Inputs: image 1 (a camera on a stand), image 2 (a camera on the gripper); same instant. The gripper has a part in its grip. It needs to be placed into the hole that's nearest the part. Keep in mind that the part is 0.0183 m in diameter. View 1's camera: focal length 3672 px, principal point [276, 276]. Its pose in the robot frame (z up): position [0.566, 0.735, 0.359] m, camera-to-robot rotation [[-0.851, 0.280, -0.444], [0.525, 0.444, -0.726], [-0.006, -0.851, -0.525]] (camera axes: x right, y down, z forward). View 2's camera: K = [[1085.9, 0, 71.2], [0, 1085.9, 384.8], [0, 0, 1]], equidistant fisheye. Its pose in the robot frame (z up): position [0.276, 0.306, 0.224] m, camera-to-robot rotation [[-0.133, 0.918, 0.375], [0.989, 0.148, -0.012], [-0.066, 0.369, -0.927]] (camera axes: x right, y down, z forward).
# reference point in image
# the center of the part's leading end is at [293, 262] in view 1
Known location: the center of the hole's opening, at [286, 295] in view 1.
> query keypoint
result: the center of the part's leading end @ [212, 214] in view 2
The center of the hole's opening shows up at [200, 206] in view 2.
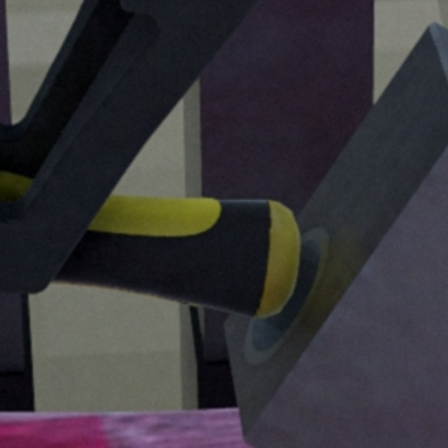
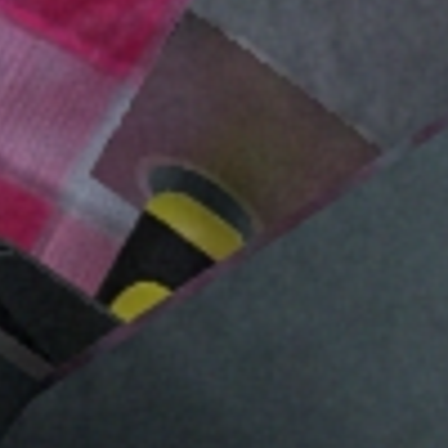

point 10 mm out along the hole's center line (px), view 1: [232, 266]
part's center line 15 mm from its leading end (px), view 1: [198, 251]
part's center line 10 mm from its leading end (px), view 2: [174, 267]
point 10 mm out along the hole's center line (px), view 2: [167, 254]
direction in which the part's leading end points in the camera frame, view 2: [0.58, -0.80, -0.16]
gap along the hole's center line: 2.6 mm
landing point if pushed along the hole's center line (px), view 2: [221, 201]
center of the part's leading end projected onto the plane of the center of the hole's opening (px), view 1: [307, 270]

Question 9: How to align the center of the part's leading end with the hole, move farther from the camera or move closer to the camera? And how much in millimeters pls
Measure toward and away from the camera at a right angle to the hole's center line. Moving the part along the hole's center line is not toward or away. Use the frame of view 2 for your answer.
5.8 mm farther

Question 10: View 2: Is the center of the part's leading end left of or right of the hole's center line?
right

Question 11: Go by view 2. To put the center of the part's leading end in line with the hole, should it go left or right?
left

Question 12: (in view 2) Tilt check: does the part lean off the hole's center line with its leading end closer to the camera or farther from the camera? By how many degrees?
23° closer

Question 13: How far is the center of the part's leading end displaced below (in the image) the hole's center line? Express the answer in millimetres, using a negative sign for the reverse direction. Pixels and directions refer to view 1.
-5.0

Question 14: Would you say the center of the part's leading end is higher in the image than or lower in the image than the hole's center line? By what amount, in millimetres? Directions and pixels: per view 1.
5.0 mm higher

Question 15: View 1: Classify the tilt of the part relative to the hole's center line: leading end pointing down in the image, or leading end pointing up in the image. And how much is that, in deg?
22° up

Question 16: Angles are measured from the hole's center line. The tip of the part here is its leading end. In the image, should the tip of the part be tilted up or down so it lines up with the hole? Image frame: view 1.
down
